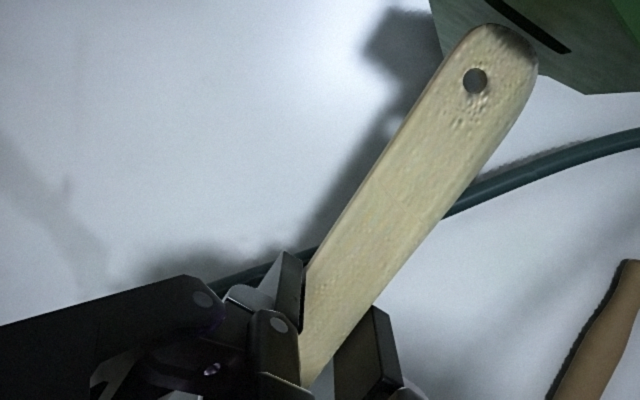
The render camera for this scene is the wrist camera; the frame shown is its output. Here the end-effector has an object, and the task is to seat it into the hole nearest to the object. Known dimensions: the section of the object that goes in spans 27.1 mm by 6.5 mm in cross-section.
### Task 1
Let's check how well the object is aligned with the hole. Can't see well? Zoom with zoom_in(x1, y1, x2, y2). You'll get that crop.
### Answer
zoom_in(290, 0, 640, 350)
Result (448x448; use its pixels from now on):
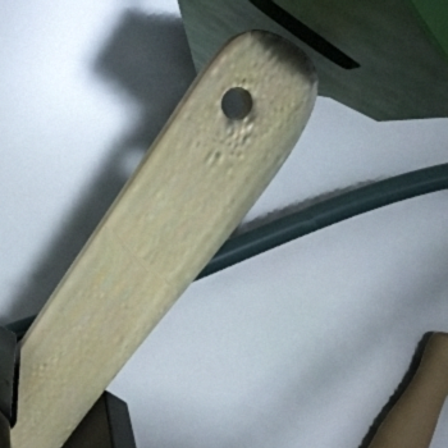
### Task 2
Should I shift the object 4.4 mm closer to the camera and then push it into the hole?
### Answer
Not yet. Roll the object 5° counterclockwise, as seen from its tail end. Then make that move, and push it straight in.
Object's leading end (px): (290,44)
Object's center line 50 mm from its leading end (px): (163,227)
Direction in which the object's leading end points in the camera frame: [0.55, -0.82, -0.13]
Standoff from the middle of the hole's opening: 2.2 mm
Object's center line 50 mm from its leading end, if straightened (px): (163,227)
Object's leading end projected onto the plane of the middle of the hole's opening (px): (296,36)
